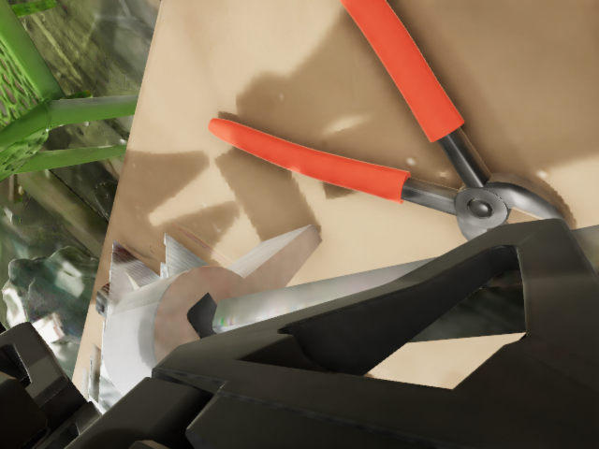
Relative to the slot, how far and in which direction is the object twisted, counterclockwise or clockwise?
It's twisted 28° counterclockwise.
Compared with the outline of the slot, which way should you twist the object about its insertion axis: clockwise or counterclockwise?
Twist it clockwise.
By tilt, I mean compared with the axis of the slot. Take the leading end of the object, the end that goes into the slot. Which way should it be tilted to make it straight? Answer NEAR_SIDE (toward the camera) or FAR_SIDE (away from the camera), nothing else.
FAR_SIDE
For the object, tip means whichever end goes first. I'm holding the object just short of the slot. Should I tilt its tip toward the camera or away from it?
Away from the camera.
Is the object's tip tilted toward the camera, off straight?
Yes.
